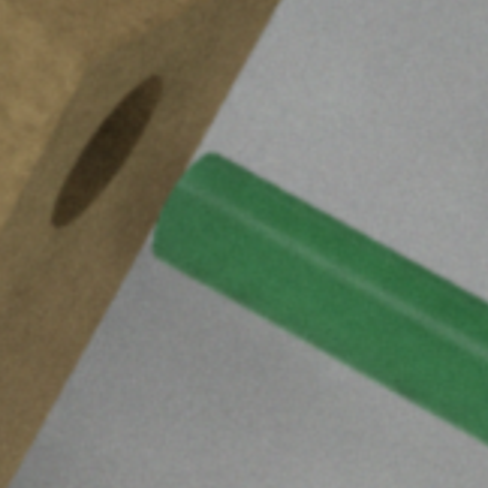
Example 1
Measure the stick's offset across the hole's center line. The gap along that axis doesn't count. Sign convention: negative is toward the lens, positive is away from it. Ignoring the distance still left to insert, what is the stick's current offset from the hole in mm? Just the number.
3

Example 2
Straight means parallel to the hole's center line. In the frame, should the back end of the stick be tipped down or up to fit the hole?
down

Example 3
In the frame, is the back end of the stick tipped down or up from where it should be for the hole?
up

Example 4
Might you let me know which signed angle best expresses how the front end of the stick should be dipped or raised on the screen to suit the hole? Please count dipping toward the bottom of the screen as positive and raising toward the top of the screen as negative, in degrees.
-5°

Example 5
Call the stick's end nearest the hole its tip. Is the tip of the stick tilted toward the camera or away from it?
away
